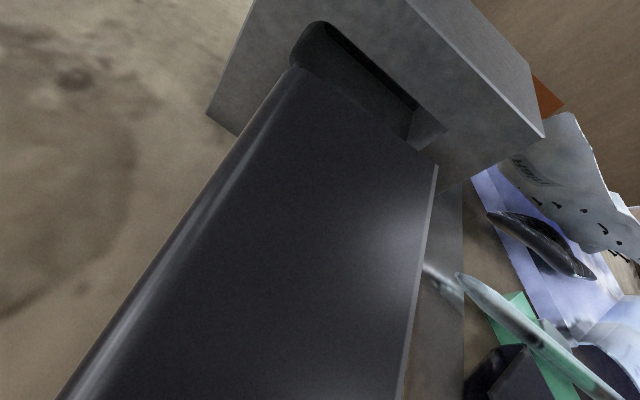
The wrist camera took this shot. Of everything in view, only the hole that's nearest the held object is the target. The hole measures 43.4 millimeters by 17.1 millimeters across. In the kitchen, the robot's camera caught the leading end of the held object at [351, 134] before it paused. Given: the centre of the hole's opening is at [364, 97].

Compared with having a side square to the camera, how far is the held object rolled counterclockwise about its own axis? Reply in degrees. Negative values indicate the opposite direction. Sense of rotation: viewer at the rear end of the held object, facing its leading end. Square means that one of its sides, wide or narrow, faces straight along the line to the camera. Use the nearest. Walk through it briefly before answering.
Across its leading end, its midline runs from [277, 83] to [415, 180]
Square to the camera, that would run from [271, 102] to [430, 167]
So it's rolled about 17° clockwise
Answer: -17
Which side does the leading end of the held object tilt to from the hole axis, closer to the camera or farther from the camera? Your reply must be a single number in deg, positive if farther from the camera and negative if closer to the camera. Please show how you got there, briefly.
If it were straight, the held object would be seen about 38° from end-on
It's seen about 44° from end-on
Its rear end leans 44 - 38 = 6° farther from the camera, so its leading end points closer to the camera
Answer: -6
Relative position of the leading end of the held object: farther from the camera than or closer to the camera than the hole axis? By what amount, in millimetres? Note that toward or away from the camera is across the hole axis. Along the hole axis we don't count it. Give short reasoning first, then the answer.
Leading end at [351, 134], hole at [364, 97]
Gap along the axis ≈ 11.8 mm
Pushed straight in, it lands at [362, 109]
Its miss has a component of 11.9 px farther from the camera
Scale that way ≈ 3.35 px/mm
Offset = 11.9 / 3.35 = 3.6 mm
Answer: farther, 3.6 mm
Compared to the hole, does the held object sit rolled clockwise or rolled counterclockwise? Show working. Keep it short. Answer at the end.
Across its leading end, its midline runs from [277, 83] to [415, 180]
Matched to the hole, that would run from [279, 80] to [412, 181]
So it's rolled about 3° counterclockwise
Answer: counterclockwise
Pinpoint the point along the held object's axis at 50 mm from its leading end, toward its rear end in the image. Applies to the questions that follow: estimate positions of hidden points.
[267, 340]
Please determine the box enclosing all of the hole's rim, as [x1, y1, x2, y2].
[282, 9, 448, 163]
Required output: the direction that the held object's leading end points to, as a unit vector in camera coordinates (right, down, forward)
[0.32, -0.77, 0.56]
